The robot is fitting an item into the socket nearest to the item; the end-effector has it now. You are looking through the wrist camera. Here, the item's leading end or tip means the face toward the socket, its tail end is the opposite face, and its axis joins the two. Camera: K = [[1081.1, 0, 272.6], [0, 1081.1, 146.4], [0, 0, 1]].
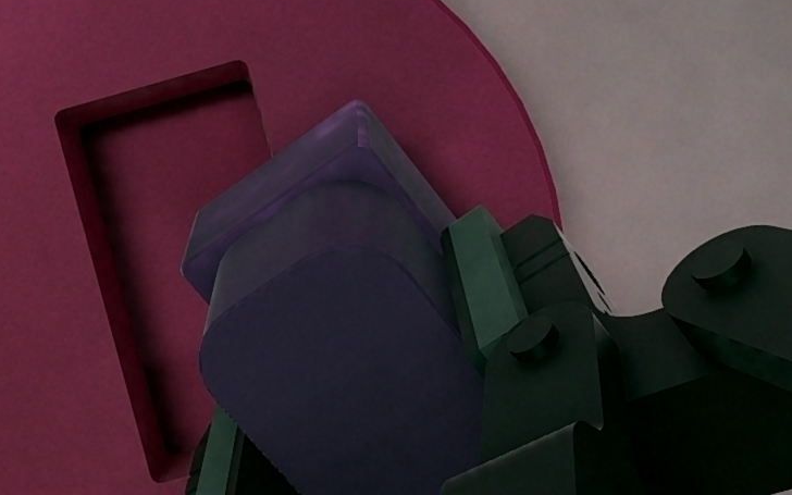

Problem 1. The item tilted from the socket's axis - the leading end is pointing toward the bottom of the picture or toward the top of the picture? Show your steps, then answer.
Leading end at (398,309)
30 mm back along its center line: (411,421)
If it were straight, that would be at (424,324)
The difference has a component of 99.8 px toward the bottom of the picture
At about 7.99 px/mm, that's 99.8 / 7.99 = 12.5 mm
Its tail end leans asin(12.5 / 30) = 25° that way, so its leading end points toward the top of the picture
Answer: Up
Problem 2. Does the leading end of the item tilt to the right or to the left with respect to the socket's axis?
Right
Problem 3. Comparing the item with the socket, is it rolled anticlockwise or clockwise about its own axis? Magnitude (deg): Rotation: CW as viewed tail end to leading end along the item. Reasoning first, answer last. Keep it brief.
Across its leading end, its midline runs from (317,361) to (483,253)
Matched to the socket, that would run from (300,332) to (499,285)
So it's rolled about 21° anticlockwise
Answer: 21° anticlockwise
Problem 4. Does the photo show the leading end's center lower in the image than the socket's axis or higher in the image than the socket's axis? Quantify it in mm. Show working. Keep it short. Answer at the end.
Leading end at (398,309), socket at (199,268)
Gap along the axis ≈ 19.2 mm
Pushed straight in, it lands at (386,301)
Its miss has a component of 33.7 px toward the bottom of the picture
Scale that way ≈ 5.86 px/mm
Offset = 33.7 / 5.86 = 5.8 mm
Answer: 5.8 mm lower
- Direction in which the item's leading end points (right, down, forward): [0.05, -0.34, 0.94]
